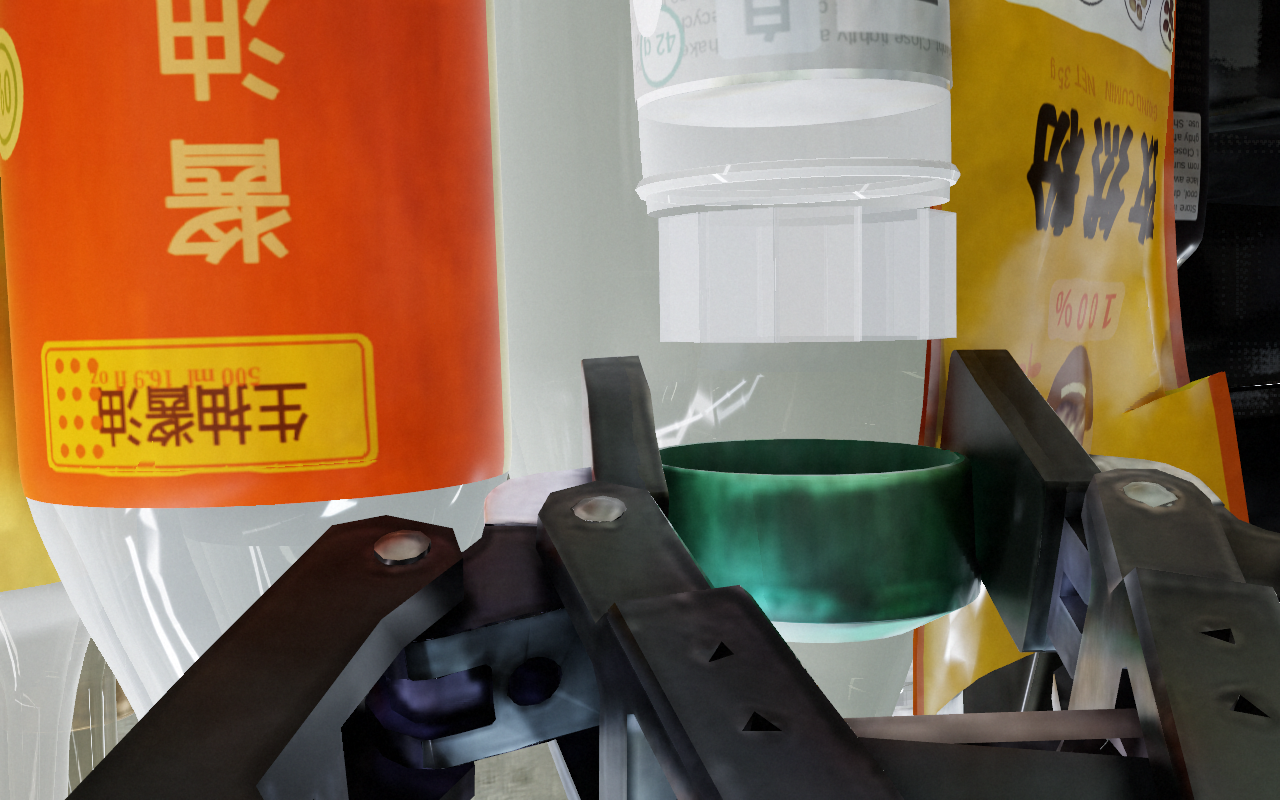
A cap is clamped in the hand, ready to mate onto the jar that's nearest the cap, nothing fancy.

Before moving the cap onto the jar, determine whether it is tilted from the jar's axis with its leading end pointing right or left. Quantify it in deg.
1 deg right

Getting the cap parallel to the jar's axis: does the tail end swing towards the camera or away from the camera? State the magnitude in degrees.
0 deg

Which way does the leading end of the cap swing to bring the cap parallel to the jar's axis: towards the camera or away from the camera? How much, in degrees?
0 deg

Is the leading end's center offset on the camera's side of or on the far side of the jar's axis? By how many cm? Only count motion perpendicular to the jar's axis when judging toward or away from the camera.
Unclear from this view: somewhere between 0.90 cm to the camera's side and 1.30 cm to the far side. A closer look or another angle would help.

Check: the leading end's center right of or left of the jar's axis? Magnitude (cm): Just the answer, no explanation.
0.05 cm left
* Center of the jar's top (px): (803, 340)
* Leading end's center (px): (801, 454)
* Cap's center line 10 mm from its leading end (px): (801, 536)
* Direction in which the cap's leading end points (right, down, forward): [-0.01, -1.00, -0.07]
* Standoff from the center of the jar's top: 1.39 cm
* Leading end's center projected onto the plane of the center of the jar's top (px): (799, 340)
